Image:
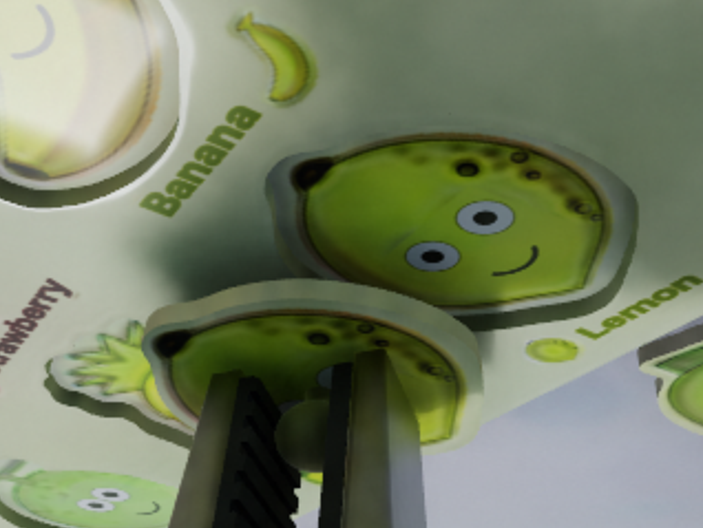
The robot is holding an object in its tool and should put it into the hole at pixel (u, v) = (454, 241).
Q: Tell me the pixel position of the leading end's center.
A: (321, 374)
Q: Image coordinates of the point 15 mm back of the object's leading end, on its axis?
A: (316, 465)
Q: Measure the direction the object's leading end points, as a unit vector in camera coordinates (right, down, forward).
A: [0.00, -0.75, 0.66]
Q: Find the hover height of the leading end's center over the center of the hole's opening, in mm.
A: 9.9 mm
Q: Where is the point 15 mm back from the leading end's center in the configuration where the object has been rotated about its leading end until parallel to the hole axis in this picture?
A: (315, 469)
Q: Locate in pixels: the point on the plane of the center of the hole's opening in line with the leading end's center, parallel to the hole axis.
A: (325, 318)
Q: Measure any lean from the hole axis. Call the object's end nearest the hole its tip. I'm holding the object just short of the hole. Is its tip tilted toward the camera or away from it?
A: Away from the camera.
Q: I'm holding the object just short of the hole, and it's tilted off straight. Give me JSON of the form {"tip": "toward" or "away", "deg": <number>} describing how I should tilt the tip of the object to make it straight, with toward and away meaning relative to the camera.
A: {"tip": "toward", "deg": 4}
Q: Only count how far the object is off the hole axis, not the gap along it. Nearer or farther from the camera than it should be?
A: farther
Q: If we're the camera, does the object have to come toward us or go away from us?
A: toward us
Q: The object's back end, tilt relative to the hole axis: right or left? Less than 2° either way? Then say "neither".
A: neither
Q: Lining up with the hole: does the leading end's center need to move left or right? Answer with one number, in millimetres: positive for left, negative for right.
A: -19.1
